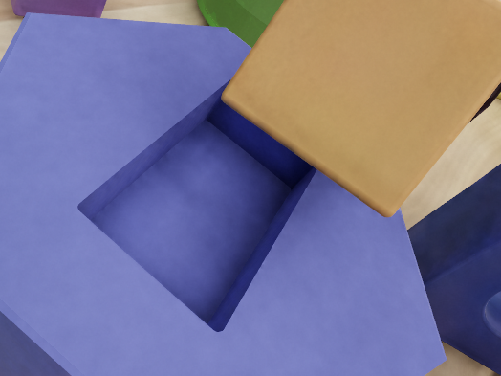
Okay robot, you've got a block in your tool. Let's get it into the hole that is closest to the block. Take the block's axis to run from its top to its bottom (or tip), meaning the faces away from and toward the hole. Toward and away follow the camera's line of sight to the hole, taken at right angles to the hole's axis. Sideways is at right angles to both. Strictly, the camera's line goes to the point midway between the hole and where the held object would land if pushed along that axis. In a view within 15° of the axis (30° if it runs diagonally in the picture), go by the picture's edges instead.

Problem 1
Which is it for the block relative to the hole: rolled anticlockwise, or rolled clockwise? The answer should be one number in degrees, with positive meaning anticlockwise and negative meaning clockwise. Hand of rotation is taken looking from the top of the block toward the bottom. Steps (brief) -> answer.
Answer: Across its bottom, its midline runs from (265, 109) to (391, 196)
Matched to the hole, that would run from (263, 109) to (390, 194)
So it's rolled about 9° clockwise
Answer: -9
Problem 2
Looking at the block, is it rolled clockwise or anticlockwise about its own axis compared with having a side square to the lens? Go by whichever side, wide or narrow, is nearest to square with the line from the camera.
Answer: Clockwise
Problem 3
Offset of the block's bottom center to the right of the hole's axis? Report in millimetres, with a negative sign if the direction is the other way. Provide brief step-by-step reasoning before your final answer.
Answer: Bottom at (325, 151), hole at (226, 175)
Gap along the axis ≈ 25.7 mm
Pushed straight in, it lands at (273, 205)
Its miss has a component of 54.2 px to the right
Scale that way ≈ 3.5 px/mm
Offset = 54.2 / 3.5 = 15.5 mm
Answer: 15.5
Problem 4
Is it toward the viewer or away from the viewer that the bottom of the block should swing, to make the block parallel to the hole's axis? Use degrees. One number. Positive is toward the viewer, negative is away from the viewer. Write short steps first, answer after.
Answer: If it were straight, the block would be seen about 57° from end-on
It's seen about 84° from end-on
Its top leans 84 - 57 = 27° away from the viewer, so its bottom points toward the viewer
Answer: -27
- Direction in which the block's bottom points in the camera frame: [-0.53, 0.82, 0.22]
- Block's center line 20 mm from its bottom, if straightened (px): (377, 97)
